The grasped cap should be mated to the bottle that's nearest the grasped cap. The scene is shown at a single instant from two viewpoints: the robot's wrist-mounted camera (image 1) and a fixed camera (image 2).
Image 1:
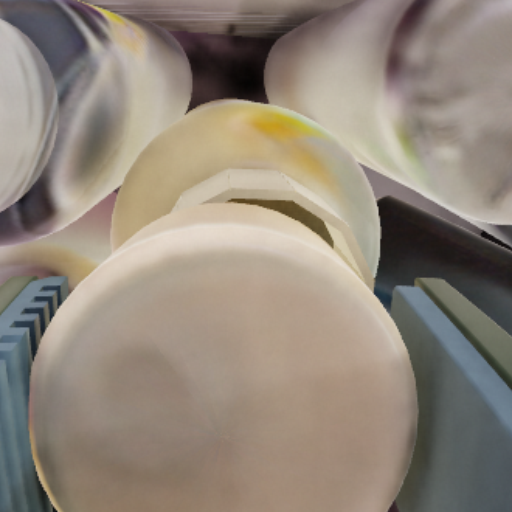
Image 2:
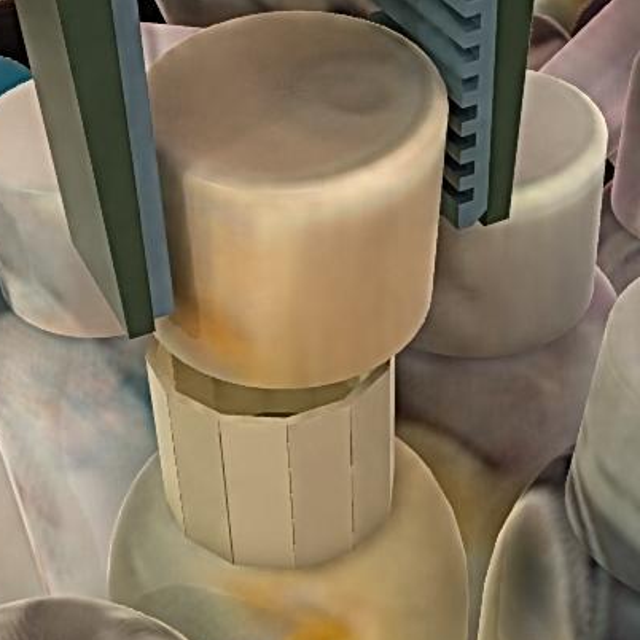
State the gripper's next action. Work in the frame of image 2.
Tilt the grasped cap's rear end 2 degrees to the left and 4 degrees further from the camera, pivoting on its leading end. Shift the grasped cap 2.4 mm to the left and 6.0 mm nearer to the camera. Then guide it straight on.
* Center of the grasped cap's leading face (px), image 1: [225, 346]
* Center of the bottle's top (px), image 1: [257, 305]
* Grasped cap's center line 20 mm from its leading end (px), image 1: [226, 394]
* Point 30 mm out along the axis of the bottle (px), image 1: [273, 390]
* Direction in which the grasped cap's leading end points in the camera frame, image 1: [-0.04, -0.39, 0.92]
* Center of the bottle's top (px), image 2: [268, 340]
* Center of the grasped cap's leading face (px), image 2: [283, 287]
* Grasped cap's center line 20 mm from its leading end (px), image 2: [282, 173]
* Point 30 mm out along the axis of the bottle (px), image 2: [256, 157]
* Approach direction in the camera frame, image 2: [0.16, 0.74, 0.65]
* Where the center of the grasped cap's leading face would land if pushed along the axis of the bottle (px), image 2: [284, 311]
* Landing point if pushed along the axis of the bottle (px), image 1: [225, 336]
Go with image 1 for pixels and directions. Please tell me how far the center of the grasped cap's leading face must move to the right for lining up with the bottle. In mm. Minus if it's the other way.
4.9
